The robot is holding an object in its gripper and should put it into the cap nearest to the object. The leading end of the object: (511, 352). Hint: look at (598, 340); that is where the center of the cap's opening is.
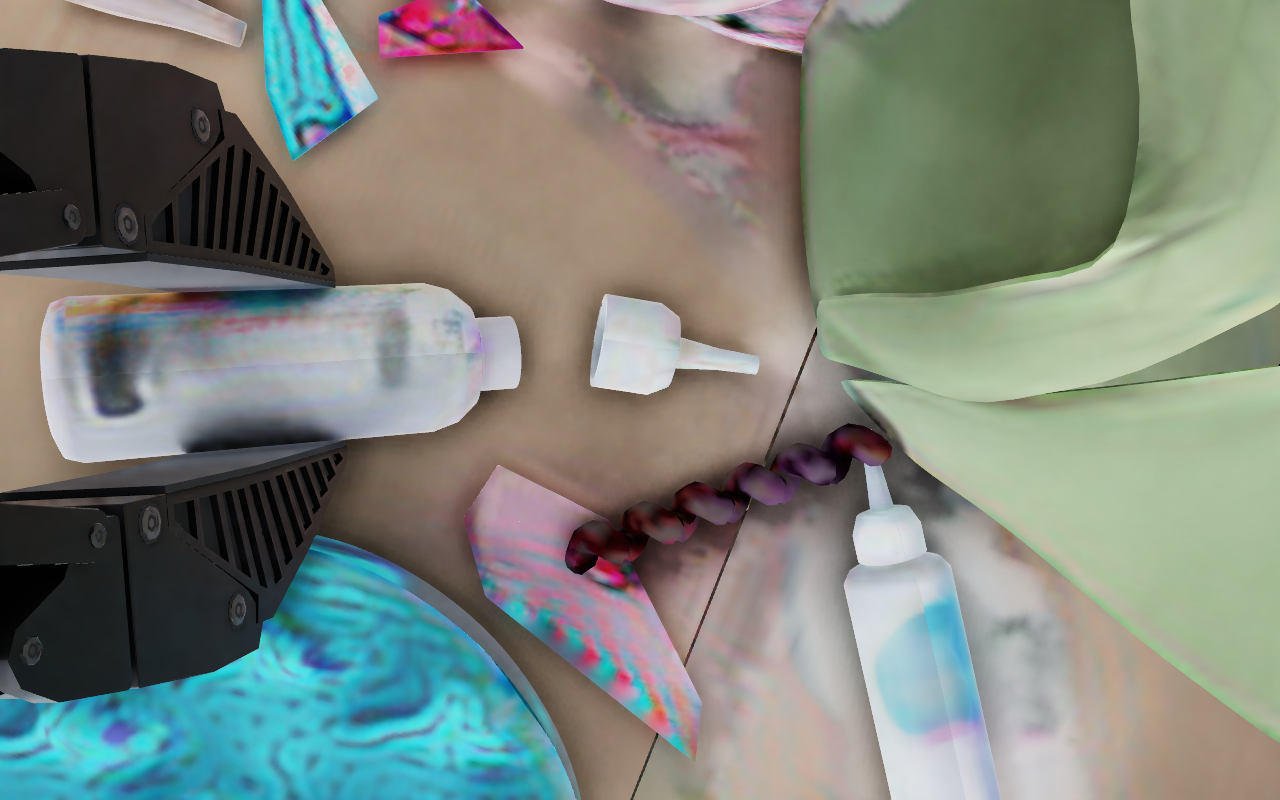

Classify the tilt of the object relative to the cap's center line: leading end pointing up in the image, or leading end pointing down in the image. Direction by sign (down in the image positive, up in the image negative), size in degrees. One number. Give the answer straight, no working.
-12.1
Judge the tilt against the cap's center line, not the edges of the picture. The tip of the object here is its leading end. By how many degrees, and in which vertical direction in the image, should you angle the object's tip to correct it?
12.1° down
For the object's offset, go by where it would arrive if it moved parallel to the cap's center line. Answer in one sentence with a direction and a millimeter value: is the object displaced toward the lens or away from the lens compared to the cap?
It is displaced 5 mm away from the lens.
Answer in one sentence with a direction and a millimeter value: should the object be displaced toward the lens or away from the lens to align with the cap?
It should be displaced 5 mm toward the lens.
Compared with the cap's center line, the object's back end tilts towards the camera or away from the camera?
Towards
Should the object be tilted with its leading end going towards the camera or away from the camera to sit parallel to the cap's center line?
Towards
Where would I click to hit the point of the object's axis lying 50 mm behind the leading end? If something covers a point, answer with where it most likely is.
(264, 368)
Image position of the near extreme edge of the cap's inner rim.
(602, 340)
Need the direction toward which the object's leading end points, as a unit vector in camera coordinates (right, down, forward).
[0.93, -0.08, 0.36]
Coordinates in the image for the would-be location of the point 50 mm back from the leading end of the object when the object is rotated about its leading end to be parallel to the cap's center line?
(271, 314)
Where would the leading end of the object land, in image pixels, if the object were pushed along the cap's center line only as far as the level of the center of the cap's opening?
(592, 364)
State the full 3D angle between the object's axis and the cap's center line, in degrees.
18.0°
